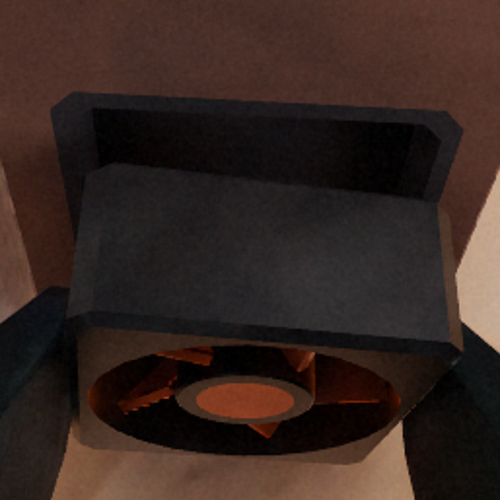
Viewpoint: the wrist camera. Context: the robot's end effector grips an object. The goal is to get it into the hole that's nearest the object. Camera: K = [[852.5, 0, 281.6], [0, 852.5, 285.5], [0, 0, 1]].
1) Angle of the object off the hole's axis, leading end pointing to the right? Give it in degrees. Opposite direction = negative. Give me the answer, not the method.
1

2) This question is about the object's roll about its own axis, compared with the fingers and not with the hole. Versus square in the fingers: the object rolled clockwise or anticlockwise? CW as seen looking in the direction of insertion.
Clockwise

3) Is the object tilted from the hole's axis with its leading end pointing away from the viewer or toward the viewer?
Toward

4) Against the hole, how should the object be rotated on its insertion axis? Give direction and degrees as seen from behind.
Anticlockwise 6°

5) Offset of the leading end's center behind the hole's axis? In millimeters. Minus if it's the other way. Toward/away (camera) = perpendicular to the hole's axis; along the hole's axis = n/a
0.6

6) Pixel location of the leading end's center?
(248, 266)

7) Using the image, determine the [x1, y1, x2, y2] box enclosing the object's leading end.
[87, 152, 456, 344]

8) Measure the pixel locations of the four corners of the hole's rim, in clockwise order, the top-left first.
(69, 106), (446, 125), (381, 325), (103, 316)

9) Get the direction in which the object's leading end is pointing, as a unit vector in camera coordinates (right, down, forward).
[0.00, -0.88, 0.48]

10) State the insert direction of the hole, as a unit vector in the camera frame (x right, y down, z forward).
[-0.01, -0.82, 0.58]

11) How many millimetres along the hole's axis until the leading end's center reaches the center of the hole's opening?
5.1 mm

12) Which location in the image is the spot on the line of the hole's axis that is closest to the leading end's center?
(251, 264)

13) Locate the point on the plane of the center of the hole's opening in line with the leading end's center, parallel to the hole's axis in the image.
(249, 237)
